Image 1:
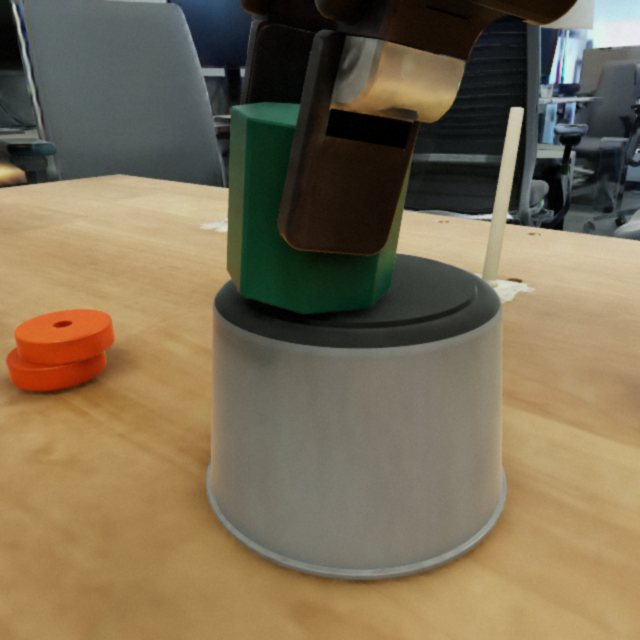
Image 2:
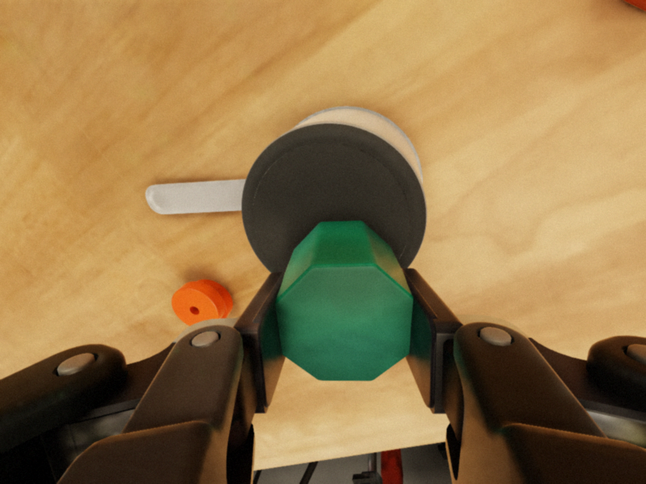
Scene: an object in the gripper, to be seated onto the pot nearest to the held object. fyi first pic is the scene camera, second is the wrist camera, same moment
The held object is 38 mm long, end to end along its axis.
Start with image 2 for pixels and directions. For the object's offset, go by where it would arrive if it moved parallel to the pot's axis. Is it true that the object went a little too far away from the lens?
Yes
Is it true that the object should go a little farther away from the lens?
No
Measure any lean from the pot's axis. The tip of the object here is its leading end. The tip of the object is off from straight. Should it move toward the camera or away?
toward
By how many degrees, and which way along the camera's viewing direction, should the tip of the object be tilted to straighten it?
6° toward the camera
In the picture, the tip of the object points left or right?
left
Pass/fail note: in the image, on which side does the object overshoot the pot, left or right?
Right
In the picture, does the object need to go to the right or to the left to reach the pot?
It needs to go to the left.
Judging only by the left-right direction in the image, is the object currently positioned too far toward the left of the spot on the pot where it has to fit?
No
